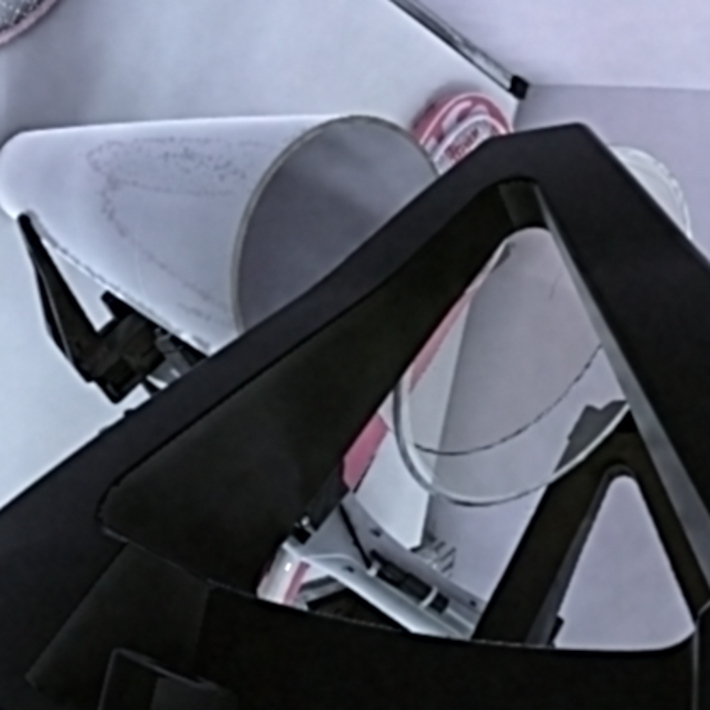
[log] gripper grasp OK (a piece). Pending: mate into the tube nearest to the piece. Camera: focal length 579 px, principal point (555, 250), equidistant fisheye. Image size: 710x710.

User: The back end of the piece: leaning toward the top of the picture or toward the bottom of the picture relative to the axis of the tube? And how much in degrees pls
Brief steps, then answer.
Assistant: Leading end at (519, 309)
10 mm back along its center line: (558, 335)
If it were straight, that would be at (569, 321)
The difference has a component of 16.0 px toward the bottom of the picture
At about 5.97 px/mm, that's 16.0 / 5.97 = 2.7 mm
Its back end leans asin(2.7 / 10) = 16° that way, so its leading end points toward the top of the picture
So: down, 16 degrees

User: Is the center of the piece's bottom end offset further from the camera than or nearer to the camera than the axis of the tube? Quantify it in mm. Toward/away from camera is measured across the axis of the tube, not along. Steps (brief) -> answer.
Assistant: Leading end at (519, 309), tube at (360, 268)
Gap along the axis ≈ 40.3 mm
Pushed straight in, it lands at (361, 271)
Its miss has a component of 1.7 px further from the camera
Scale that way ≈ 3.28 px/mm
Offset = 1.7 / 3.28 = 0.5 mm
So: further, 0.5 mm

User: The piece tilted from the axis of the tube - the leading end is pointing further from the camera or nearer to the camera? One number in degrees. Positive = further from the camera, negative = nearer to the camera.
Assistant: 11

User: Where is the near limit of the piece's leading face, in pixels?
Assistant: (383, 266)

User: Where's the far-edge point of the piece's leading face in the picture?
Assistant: (605, 335)

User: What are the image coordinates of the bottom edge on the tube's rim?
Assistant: (331, 407)

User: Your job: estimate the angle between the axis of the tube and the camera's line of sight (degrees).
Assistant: 44 degrees

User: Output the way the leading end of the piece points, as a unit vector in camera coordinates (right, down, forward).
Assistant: [-0.69, -0.36, 0.62]

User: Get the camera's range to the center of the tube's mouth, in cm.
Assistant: 12.7 cm
